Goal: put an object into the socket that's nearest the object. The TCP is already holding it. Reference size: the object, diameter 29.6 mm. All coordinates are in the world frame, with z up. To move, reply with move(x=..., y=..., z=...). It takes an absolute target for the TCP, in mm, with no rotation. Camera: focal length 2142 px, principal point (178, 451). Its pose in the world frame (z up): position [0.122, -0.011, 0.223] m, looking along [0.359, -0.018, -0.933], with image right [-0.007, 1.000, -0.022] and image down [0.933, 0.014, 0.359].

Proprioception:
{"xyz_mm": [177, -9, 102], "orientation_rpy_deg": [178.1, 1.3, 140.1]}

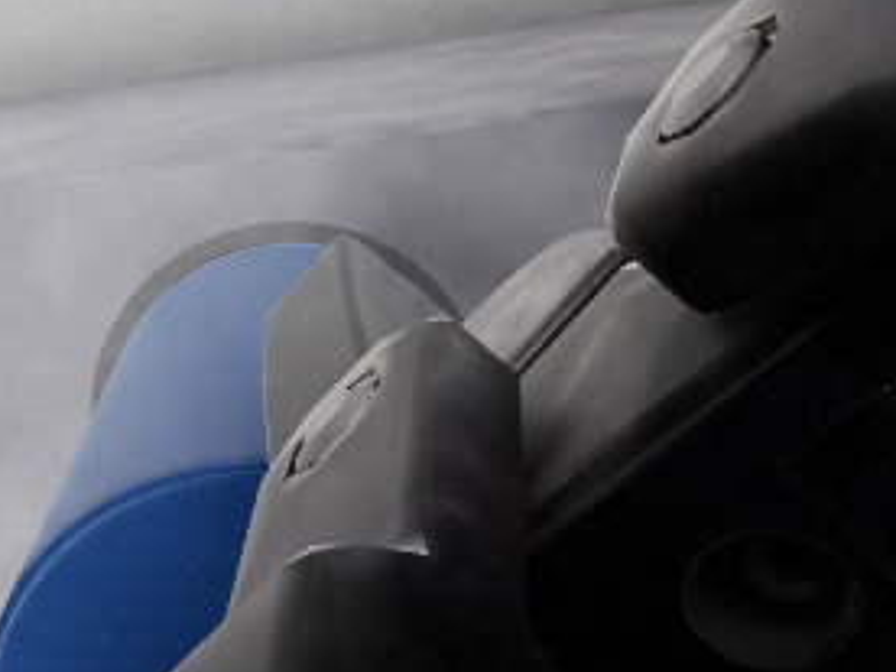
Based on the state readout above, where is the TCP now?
[177, -9, 102]
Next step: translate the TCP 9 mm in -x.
move(x=168, y=-9, z=102)
